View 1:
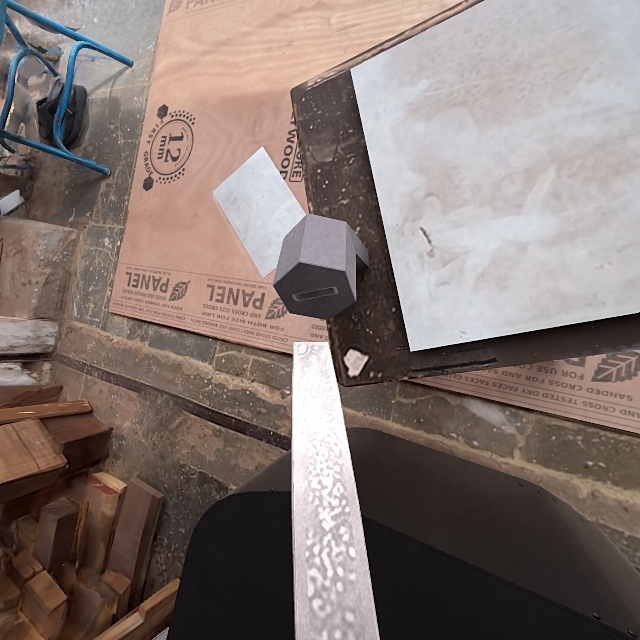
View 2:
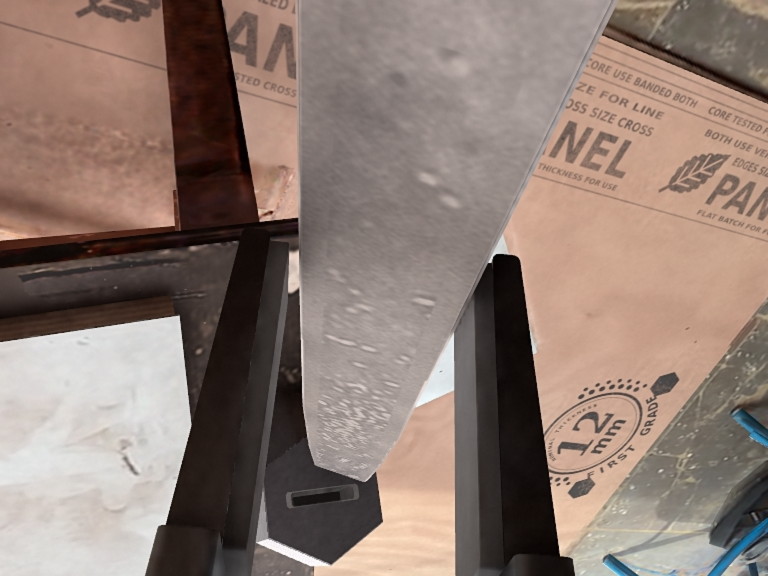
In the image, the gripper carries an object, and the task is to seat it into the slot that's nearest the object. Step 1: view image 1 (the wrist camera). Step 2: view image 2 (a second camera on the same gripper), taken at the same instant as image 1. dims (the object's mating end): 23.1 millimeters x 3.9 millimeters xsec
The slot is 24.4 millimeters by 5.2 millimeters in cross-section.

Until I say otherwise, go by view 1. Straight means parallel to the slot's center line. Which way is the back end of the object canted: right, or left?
It's canted right.

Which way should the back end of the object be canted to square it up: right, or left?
It should be canted left.

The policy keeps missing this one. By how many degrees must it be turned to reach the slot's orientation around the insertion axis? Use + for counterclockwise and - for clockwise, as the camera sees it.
27°

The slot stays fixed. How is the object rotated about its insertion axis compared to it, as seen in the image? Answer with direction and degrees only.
clockwise 27 degrees

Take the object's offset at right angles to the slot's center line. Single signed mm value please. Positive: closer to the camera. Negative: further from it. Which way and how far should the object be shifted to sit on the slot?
6.4

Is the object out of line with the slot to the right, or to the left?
right

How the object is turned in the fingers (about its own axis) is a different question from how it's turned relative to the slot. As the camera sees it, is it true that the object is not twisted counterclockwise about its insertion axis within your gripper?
Yes
